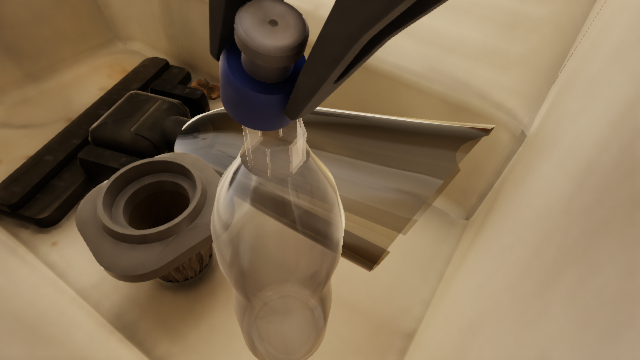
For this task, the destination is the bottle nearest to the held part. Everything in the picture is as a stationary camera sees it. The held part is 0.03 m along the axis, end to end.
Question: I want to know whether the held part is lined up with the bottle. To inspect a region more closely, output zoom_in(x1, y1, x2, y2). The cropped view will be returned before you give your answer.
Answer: zoom_in(150, 0, 410, 260)
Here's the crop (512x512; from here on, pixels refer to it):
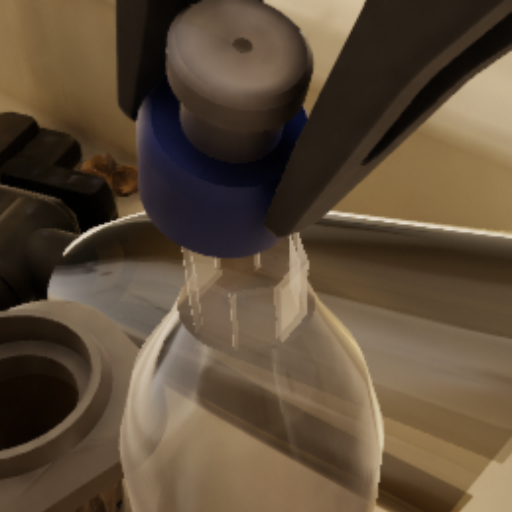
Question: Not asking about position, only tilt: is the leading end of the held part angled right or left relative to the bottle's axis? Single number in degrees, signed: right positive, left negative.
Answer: -8
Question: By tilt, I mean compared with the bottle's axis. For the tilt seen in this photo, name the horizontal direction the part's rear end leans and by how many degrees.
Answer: Right, 8°
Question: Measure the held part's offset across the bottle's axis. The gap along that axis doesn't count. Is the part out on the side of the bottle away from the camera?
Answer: Yes
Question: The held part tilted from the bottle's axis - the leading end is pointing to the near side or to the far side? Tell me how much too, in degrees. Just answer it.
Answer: 19° to the far side
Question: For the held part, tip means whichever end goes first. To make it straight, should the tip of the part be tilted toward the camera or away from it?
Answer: The tip should be tilted 19° toward the camera.
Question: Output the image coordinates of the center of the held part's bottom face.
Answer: (222, 187)
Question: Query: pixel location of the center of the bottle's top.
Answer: (244, 253)
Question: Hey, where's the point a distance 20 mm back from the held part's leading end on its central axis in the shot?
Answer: (234, 101)
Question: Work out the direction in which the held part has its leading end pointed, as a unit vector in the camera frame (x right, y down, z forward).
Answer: [-0.23, 0.37, 0.90]
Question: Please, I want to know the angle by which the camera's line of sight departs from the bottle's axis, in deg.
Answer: 48
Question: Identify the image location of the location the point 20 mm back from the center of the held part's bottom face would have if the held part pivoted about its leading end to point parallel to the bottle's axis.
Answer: (213, 69)
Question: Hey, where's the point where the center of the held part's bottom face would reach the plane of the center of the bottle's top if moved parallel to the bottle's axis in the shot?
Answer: (225, 225)
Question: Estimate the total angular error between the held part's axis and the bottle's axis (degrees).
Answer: 20
